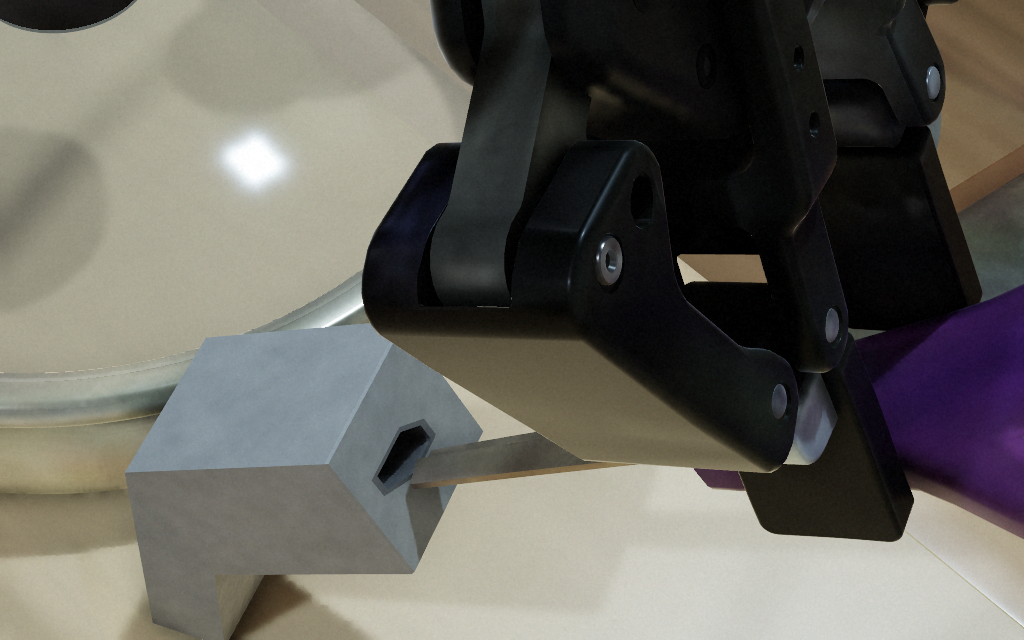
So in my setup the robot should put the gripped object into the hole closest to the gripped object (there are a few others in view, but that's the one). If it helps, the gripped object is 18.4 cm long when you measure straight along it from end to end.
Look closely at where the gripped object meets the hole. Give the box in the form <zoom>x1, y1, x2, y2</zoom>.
<zoom>310, 330, 580, 600</zoom>
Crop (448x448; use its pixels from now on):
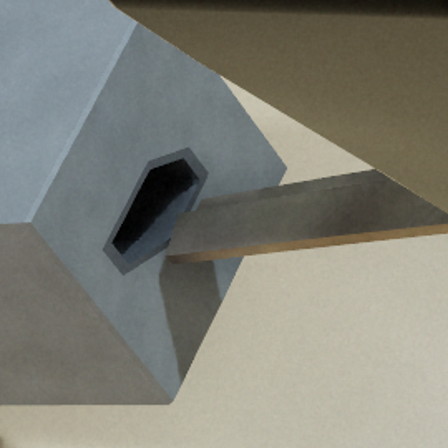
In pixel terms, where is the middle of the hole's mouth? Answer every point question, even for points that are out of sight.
(156, 211)
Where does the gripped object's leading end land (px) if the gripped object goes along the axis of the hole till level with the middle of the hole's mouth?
(176, 232)
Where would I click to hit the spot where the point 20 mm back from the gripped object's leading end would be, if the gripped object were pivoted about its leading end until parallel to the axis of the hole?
(333, 226)
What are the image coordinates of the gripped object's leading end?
(180, 232)
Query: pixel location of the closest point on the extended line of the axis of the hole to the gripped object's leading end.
(160, 210)
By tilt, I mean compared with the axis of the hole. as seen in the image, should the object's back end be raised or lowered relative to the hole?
it should be lowered.
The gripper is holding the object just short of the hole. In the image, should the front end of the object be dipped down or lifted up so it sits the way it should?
up
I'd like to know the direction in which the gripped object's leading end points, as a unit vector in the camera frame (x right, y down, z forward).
[-0.76, 0.15, 0.63]
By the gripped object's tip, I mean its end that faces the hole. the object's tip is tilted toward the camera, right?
no
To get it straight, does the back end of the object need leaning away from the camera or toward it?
Away from the camera
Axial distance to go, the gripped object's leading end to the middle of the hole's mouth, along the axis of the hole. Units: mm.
1 mm
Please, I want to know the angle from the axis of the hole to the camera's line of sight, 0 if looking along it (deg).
51
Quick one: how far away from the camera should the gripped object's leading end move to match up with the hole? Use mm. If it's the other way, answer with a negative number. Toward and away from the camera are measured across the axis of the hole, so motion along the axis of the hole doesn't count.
-3
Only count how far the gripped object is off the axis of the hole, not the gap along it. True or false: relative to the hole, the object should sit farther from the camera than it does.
False
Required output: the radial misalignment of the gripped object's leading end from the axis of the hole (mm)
4
